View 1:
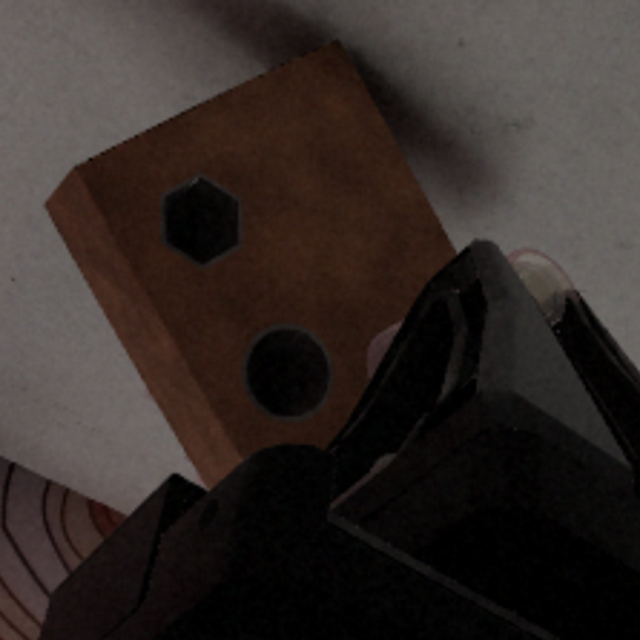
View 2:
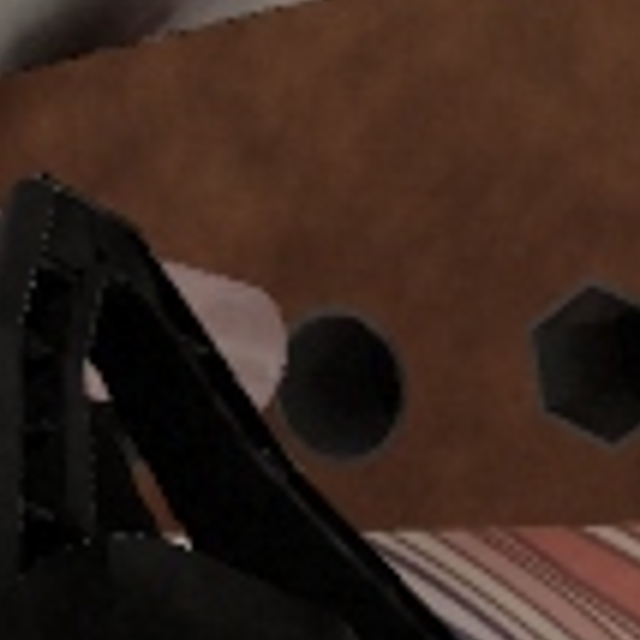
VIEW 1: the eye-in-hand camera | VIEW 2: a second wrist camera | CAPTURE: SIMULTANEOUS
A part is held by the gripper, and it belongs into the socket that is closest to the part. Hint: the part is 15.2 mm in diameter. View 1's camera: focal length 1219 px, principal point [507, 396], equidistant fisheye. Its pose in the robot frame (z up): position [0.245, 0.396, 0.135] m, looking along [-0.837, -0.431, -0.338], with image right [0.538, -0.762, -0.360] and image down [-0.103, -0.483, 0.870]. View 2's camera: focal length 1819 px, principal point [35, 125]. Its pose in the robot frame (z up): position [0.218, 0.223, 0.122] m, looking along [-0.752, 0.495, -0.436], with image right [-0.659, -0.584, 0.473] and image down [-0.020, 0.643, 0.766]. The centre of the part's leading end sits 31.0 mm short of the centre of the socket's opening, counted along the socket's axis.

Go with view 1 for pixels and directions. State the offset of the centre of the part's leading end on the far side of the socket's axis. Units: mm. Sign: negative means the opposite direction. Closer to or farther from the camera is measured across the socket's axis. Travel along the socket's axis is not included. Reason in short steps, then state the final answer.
View 1: leading end at [402, 371], socket at [288, 372]
View 2: leading end at [230, 355], socket at [337, 386]
Let g be the gap along the axis, d the offset away from view 1's camera, and s the offset downward in view 1
s ≈ 5.5 mm
In view 1 it looks 18.8 mm out along the axis: 0.4 g + 0.92 d - 0.03 s = 18.8
In view 2 it looks 10.3 mm out along the axis: 0.54 g - 0.28 d - 0.8 s = 10.3
Solving: g = 30.9 mm, d = 7.2 mm
Answer: 7.2
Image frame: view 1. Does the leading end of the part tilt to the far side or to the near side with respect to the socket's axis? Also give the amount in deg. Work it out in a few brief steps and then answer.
Leading end at [402, 371]
30 mm back along its center line: [515, 308]
If it were straight, that would be at [494, 347]
The difference has a component of 35.1 px to the far side
At about 5.42 px/mm, that's 35.1 / 5.42 = 6.5 mm
Its tail end leans asin(6.5 / 30) = 13° that way, so its leading end points to the near side
Answer: 13 degrees to the near side
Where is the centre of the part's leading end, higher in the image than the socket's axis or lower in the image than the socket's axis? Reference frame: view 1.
lower
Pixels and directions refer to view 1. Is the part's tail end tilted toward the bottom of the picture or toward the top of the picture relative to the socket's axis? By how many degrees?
9 degrees up
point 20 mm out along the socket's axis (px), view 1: [331, 359]
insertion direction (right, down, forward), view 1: [-0.54, 0.10, 0.84]
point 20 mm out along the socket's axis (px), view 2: [241, 402]
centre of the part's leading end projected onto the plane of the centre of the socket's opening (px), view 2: [383, 335]
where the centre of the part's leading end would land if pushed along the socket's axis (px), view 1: [328, 390]
